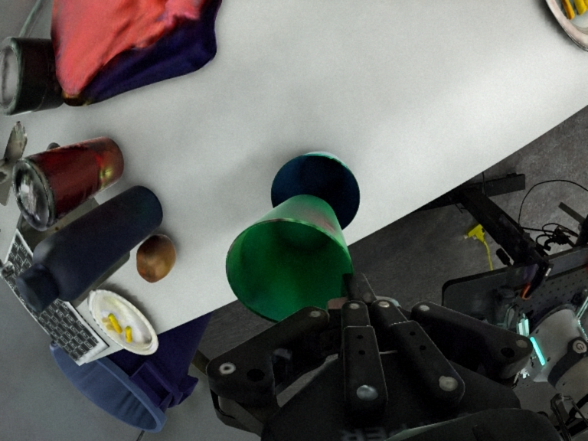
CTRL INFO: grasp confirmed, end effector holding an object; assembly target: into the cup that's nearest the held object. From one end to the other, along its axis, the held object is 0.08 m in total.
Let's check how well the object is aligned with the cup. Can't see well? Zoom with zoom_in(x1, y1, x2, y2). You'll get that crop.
zoom_in(250, 100, 460, 310)
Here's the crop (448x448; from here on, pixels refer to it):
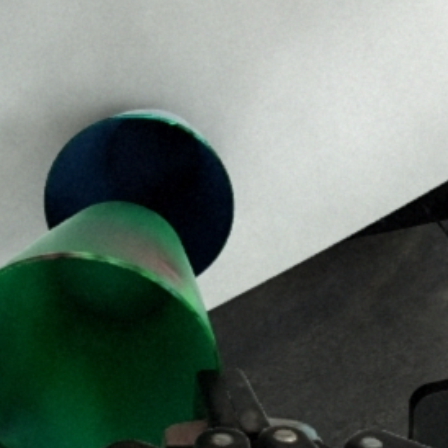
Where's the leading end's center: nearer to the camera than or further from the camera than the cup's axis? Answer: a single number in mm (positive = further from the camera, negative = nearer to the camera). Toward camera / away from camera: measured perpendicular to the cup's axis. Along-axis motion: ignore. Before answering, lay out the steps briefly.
Leading end at (119, 263), cup at (137, 209)
Gap along the axis ≈ 20.3 mm
Pushed straight in, it lands at (124, 242)
Its miss has a component of 36.1 px further from the camera
Scale that way ≈ 2.21 px/mm
Offset = 36.1 / 2.21 = 16.3 mm
So: 16.3
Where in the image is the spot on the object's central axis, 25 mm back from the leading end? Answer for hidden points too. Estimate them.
(110, 293)
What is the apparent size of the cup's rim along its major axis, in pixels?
186
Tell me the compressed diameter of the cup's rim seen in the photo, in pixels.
172
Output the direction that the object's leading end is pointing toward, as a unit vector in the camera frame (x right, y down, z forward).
[0.16, -0.41, 0.90]
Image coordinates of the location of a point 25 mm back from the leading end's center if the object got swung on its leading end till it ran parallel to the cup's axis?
(110, 294)
